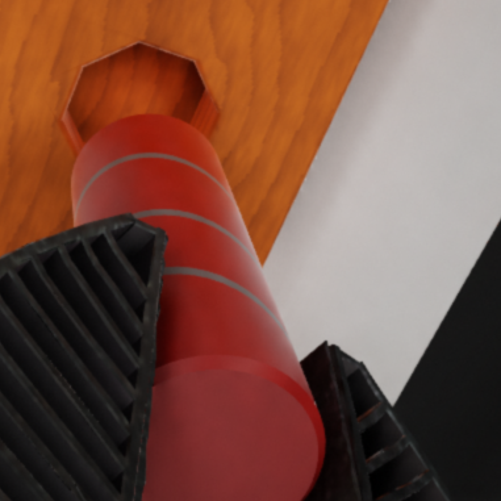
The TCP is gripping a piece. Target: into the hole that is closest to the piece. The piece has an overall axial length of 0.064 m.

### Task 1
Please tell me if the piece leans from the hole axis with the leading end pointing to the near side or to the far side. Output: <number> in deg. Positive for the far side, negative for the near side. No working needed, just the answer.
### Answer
-1
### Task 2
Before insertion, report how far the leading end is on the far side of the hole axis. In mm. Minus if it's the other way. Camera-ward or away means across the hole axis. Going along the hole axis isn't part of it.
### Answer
2.0
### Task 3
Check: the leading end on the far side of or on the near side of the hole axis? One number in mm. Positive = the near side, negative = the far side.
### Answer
-2.0
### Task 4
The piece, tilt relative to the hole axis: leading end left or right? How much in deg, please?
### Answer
right, 1°
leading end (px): (146, 181)
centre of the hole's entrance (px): (141, 118)
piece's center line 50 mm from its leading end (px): (191, 375)
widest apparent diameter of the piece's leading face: 151 px
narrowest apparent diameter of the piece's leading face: 135 px
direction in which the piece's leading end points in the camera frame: [-0.03, -0.33, 0.94]
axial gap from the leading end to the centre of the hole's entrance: 20.9 mm
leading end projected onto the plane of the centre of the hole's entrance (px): (133, 131)
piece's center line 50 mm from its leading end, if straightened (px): (194, 366)
